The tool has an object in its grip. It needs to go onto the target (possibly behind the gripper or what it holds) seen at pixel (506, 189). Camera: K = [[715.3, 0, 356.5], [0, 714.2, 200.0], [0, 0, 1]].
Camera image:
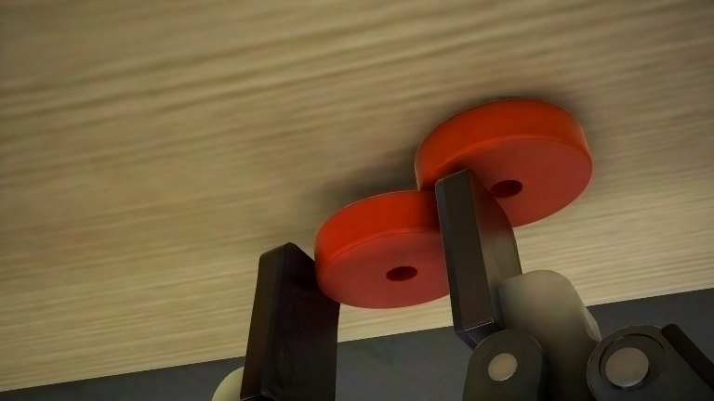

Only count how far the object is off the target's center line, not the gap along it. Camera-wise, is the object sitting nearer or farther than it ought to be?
farther

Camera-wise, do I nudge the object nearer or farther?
nearer

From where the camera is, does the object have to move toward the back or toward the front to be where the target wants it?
front

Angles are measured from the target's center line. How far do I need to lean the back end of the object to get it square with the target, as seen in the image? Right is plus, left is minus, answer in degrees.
-2°

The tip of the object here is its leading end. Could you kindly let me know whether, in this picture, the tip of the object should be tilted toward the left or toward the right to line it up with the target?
The tip should be tilted toward the right.

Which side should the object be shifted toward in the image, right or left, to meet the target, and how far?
Right, 25 mm
